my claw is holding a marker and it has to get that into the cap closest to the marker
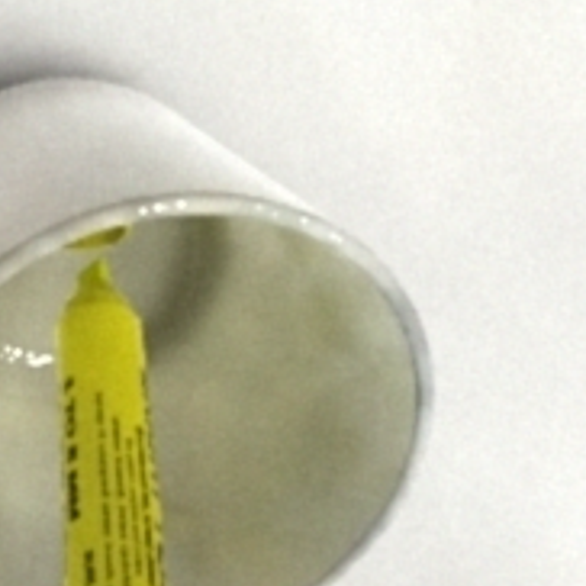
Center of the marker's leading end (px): [94, 259]
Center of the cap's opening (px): [90, 233]
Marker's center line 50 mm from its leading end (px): [112, 489]
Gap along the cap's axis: 4.9 mm
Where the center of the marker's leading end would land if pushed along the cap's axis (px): [90, 237]
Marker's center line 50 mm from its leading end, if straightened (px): [134, 508]
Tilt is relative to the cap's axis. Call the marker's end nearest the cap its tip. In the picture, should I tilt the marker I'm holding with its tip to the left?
Yes
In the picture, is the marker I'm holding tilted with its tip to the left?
No
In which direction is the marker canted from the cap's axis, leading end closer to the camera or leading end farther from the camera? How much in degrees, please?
Farther, 14 deg
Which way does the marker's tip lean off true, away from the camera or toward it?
Away
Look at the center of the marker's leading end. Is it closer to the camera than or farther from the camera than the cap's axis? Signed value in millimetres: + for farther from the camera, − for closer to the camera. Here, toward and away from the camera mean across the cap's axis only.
2.2
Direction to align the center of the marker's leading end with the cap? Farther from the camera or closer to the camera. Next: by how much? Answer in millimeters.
Closer, 2.2 mm
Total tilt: 15 deg
